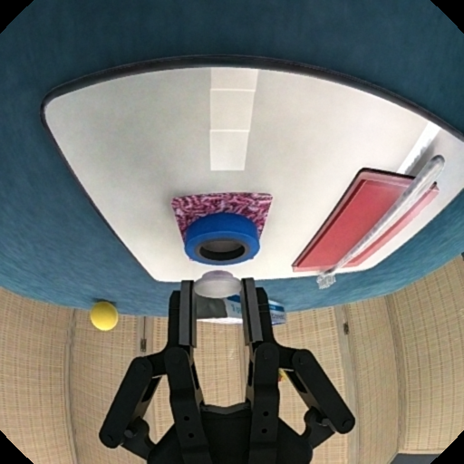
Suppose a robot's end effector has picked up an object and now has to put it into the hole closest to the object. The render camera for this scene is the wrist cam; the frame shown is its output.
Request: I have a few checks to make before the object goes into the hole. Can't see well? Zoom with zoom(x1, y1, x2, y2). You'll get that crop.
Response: zoom(160, 210, 280, 330)
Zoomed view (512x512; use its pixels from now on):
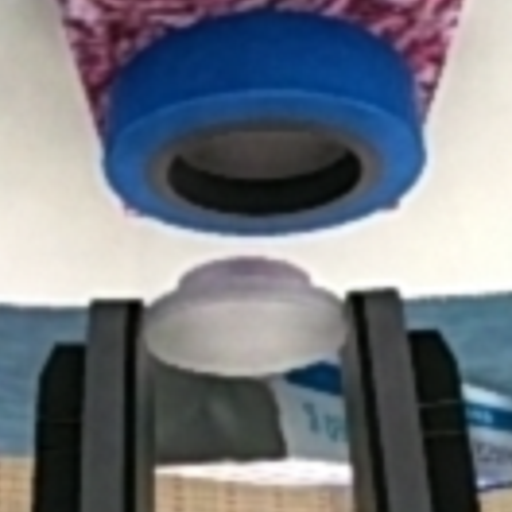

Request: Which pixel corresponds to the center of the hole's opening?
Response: [264, 177]

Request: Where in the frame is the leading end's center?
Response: [244, 286]

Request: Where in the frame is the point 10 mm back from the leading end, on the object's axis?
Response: [247, 352]

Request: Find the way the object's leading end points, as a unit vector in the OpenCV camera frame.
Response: [-0.07, -0.80, 0.60]

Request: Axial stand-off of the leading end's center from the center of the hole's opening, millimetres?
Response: 18.8 mm

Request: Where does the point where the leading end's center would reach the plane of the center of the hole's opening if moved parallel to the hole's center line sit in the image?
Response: [241, 169]

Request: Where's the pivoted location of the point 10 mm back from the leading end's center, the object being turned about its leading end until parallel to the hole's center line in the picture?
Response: [246, 354]

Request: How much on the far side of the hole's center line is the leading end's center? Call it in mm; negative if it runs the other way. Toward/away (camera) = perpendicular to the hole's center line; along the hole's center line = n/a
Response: -3.1

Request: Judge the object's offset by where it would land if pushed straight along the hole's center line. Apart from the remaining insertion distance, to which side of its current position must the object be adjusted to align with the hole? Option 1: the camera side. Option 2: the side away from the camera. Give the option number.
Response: 2

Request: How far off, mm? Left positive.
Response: 3.5 mm

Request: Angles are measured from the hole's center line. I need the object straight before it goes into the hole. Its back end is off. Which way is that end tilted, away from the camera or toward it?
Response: Toward the camera.

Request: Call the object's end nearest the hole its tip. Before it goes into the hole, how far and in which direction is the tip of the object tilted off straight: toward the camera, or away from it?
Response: 6° away from the camera
